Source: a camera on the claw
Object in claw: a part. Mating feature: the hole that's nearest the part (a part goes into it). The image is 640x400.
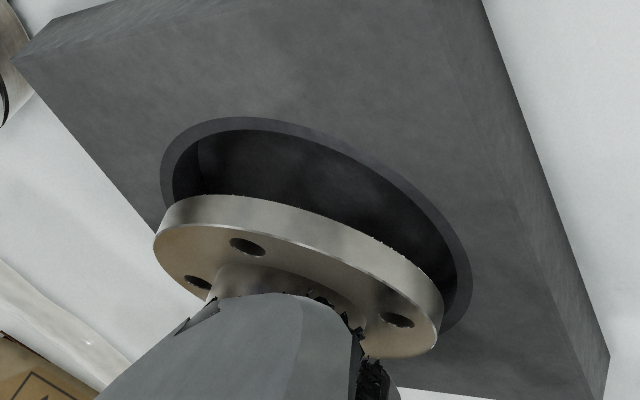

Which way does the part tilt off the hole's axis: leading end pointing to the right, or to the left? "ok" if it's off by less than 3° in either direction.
left

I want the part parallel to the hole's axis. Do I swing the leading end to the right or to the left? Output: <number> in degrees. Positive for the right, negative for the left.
7

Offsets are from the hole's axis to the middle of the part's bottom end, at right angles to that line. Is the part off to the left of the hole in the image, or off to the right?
It's off to the right.

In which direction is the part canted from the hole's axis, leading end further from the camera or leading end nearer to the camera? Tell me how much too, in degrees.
10° nearer

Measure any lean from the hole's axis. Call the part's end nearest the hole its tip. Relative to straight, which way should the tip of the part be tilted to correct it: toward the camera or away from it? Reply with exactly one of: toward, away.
away

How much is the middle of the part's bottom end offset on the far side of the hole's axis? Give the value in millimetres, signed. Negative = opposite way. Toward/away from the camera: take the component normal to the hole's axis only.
-1.3

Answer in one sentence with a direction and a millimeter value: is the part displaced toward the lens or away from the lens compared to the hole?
It is displaced 1.3 mm toward the lens.

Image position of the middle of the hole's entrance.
x=307, y=245

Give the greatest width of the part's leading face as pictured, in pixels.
294

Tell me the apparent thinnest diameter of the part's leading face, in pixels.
103

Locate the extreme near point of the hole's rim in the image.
x=352, y=158

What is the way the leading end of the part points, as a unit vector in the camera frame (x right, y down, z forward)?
[0.31, -0.85, 0.44]

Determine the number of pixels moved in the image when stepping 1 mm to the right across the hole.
4.9

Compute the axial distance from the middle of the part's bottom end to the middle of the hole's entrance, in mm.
6.8

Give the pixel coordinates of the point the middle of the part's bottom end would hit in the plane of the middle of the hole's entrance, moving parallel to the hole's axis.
x=314, y=245
